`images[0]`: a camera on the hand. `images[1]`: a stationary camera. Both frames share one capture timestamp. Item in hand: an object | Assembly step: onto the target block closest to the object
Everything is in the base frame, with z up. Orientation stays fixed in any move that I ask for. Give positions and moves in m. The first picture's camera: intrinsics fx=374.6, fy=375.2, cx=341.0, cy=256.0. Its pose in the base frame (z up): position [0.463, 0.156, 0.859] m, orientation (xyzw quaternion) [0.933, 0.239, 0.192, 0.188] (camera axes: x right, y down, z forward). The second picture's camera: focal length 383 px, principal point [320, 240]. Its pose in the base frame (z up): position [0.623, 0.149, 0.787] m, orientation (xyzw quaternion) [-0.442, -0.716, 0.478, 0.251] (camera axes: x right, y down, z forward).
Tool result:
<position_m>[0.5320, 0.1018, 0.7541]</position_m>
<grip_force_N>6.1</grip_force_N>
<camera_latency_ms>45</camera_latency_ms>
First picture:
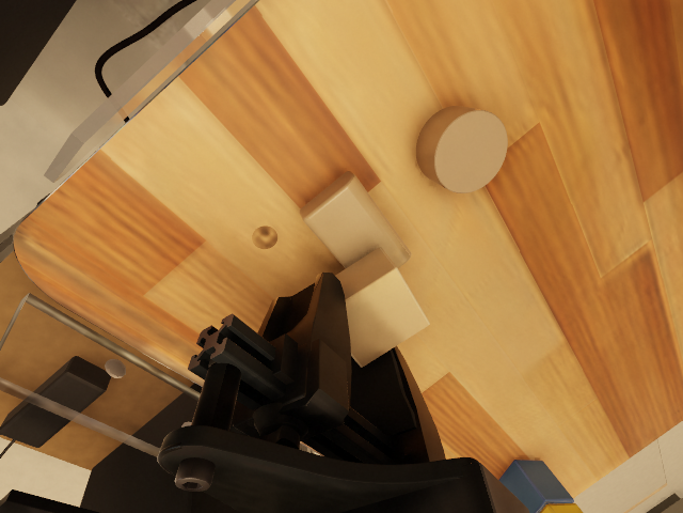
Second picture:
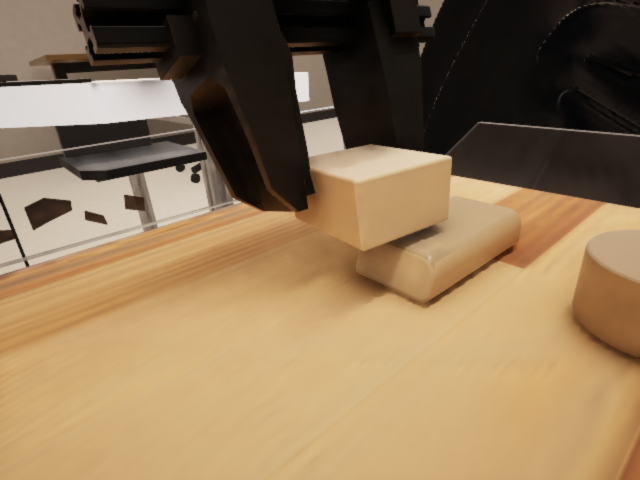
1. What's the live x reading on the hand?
0.5320 m

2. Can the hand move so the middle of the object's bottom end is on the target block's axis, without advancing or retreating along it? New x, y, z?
[0.5205, 0.1189, 0.7541]
